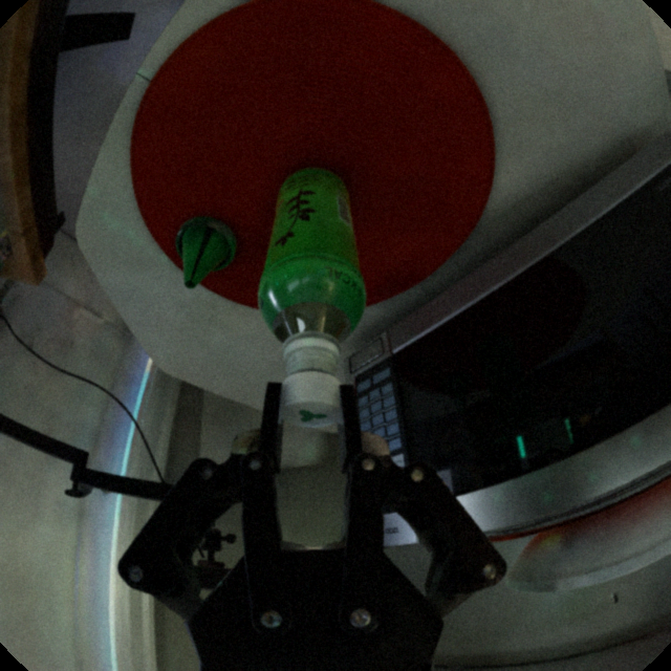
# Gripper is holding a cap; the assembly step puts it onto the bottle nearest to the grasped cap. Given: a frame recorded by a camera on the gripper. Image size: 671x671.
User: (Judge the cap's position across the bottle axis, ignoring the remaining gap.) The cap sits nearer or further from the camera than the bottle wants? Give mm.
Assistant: Nearer, 3 mm.
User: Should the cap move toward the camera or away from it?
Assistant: away
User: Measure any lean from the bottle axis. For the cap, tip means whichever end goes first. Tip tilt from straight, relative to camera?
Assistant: 2° away from the camera.
